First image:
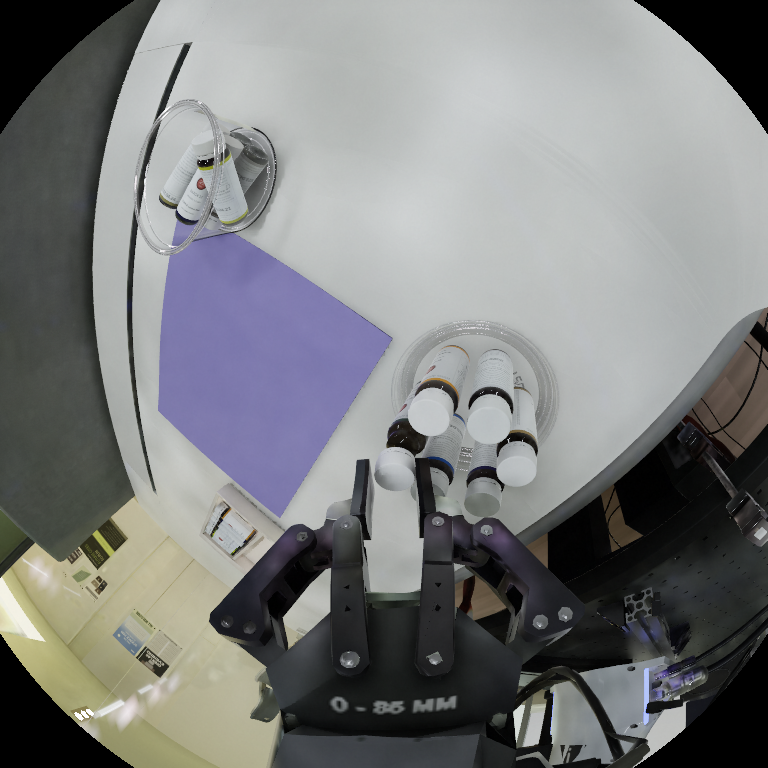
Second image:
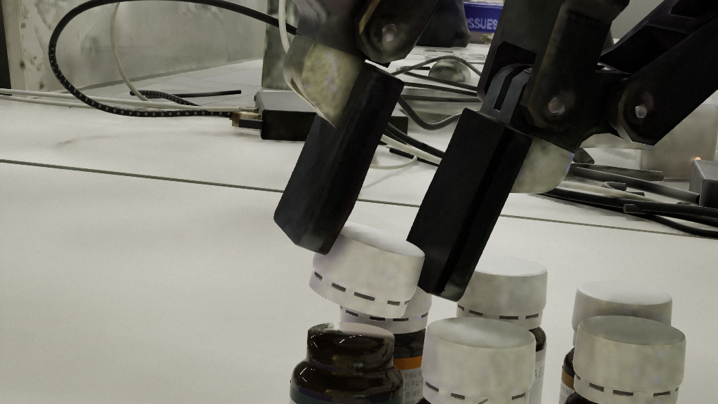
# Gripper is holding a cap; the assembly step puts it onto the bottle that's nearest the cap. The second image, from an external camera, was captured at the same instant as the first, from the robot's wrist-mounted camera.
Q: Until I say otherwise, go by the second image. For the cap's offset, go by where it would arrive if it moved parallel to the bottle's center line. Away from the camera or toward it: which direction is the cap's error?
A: Toward the camera.

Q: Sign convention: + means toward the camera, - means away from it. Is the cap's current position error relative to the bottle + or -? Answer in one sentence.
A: The error is +.

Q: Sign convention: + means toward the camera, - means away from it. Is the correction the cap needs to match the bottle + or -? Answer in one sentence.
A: The correction is -.

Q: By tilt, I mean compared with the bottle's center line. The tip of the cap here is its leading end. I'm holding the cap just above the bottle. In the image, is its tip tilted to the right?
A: No
